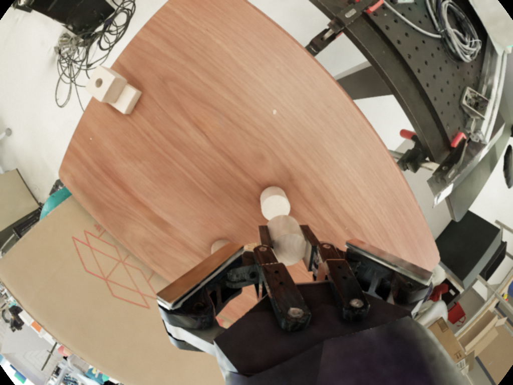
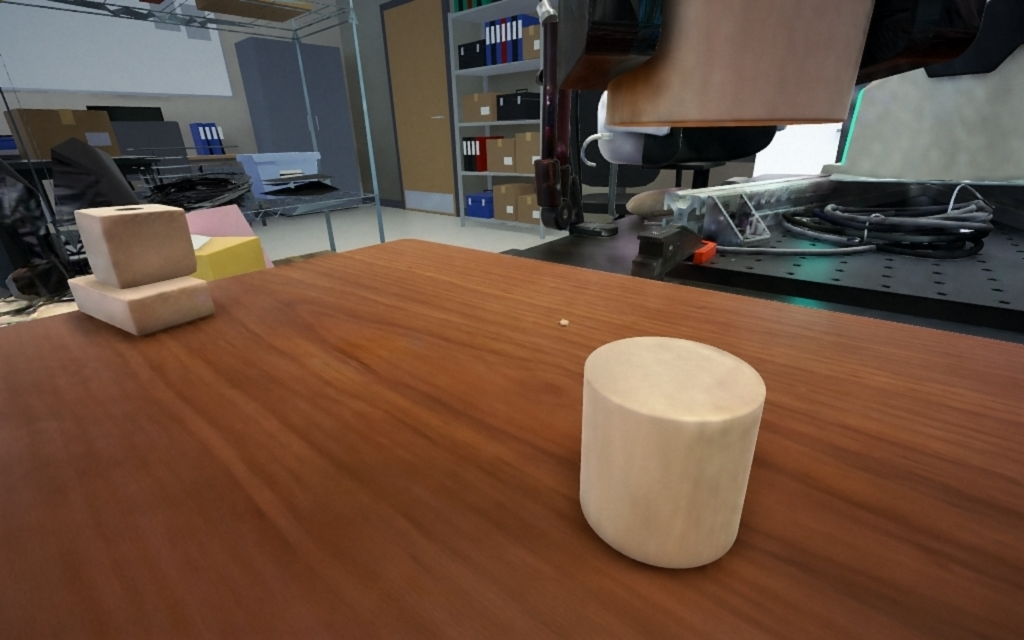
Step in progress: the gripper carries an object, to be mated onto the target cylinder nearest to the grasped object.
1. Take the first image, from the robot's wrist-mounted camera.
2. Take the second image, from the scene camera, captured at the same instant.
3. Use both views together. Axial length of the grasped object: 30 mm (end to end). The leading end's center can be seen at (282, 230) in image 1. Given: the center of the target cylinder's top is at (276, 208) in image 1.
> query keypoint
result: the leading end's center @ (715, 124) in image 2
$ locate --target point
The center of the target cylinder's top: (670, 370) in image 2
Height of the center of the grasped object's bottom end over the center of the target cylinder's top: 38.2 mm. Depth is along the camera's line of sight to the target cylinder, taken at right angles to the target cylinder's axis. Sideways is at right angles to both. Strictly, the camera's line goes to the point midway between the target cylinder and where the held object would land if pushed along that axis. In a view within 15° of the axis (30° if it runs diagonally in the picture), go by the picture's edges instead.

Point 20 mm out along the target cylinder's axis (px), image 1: (278, 217)
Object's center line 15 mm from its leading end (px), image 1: (284, 239)
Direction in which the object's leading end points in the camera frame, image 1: [-0.05, -0.32, 0.94]
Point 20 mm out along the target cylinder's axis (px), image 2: (683, 254)
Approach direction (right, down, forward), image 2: [0.03, 0.93, 0.37]
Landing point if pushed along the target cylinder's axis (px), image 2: (682, 378)
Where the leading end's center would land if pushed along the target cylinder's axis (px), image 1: (276, 211)
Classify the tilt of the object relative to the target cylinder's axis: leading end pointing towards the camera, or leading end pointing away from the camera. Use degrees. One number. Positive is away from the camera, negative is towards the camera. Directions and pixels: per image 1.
0
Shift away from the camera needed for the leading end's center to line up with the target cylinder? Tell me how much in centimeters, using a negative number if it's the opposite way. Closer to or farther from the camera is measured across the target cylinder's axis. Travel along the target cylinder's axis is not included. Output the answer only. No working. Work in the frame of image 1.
-0.30
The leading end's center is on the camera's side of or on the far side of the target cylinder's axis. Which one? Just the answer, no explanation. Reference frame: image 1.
Far side
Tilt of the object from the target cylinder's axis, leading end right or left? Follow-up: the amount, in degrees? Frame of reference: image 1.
1° left
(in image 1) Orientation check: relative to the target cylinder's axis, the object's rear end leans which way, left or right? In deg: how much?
1° right
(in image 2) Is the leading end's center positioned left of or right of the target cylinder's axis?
Right
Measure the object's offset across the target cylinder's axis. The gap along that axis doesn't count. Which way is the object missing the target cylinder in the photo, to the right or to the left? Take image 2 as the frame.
It's missing it to the right.
